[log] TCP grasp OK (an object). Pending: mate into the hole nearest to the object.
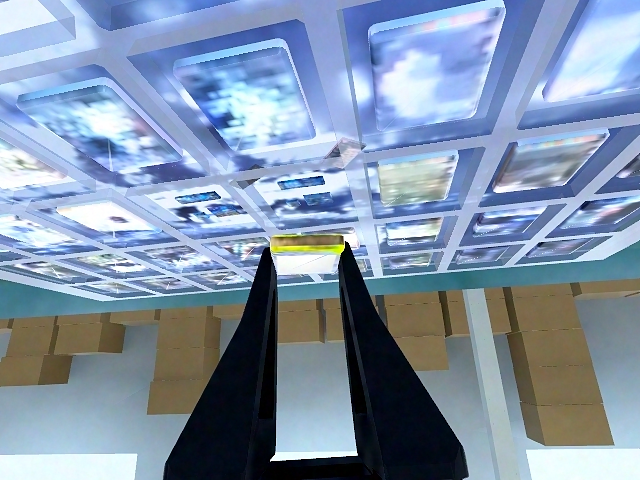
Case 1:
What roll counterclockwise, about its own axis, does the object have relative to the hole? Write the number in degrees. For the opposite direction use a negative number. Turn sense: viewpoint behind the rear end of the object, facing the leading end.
-15
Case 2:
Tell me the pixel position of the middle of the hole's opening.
[305, 203]
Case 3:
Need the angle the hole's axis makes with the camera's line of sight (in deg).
64 degrees
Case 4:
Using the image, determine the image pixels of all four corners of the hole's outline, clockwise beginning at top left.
[235, 181], [344, 165], [359, 221], [278, 230]
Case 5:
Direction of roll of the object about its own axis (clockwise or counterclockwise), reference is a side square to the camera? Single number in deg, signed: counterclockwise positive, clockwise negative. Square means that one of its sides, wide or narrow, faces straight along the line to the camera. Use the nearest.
-2
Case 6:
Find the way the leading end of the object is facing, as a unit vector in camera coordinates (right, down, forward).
[-0.05, -0.93, 0.37]
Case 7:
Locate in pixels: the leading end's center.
[306, 249]
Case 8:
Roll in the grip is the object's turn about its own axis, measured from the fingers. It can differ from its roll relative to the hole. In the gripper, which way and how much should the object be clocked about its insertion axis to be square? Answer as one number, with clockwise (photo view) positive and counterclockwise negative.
-3°
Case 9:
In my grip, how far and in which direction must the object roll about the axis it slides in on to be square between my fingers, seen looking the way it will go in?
3° counterclockwise
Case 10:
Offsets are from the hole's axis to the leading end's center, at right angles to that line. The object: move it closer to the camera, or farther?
Closer
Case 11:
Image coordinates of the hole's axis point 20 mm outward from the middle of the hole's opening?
[306, 253]
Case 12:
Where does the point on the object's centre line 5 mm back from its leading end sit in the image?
[306, 261]
